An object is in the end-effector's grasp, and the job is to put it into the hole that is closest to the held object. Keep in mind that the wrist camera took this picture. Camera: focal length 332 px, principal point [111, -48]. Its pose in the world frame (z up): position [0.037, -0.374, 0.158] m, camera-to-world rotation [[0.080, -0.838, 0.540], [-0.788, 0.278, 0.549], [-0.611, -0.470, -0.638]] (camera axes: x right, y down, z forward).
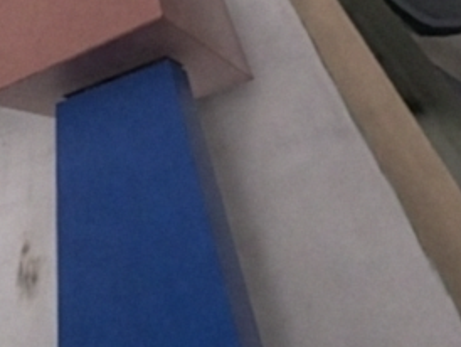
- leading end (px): [118, 87]
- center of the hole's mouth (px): [120, 81]
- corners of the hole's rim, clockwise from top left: [60, 96], [165, 54], [185, 65], [84, 102]
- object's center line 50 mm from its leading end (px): [143, 275]
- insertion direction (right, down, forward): [-0.10, -0.75, 0.65]
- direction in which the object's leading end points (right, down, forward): [-0.12, -0.74, 0.66]
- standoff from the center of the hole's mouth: 4.3 mm
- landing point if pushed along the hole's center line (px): [116, 75]
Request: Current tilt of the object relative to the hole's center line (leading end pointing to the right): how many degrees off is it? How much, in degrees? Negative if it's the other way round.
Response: -1.1
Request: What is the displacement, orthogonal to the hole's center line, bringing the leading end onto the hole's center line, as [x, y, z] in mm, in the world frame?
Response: [-0.7, 2.9, -6.1]
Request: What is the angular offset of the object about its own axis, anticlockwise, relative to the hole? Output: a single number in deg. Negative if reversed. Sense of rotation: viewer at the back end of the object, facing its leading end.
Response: -2.9
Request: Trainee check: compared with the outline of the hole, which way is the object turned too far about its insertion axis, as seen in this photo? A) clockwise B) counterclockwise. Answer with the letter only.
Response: A
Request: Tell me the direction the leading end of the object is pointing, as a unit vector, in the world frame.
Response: [0.97, 0.25, 0.00]
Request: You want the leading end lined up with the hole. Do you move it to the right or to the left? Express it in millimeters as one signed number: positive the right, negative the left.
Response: 1.0
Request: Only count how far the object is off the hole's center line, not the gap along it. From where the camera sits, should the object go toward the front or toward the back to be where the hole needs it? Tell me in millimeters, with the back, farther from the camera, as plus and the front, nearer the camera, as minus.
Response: +6.7 mm
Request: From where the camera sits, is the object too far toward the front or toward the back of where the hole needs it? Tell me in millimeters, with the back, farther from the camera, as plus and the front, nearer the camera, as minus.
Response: -6.7 mm
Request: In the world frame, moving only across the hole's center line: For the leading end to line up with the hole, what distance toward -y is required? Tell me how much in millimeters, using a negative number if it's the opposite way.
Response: -2.9
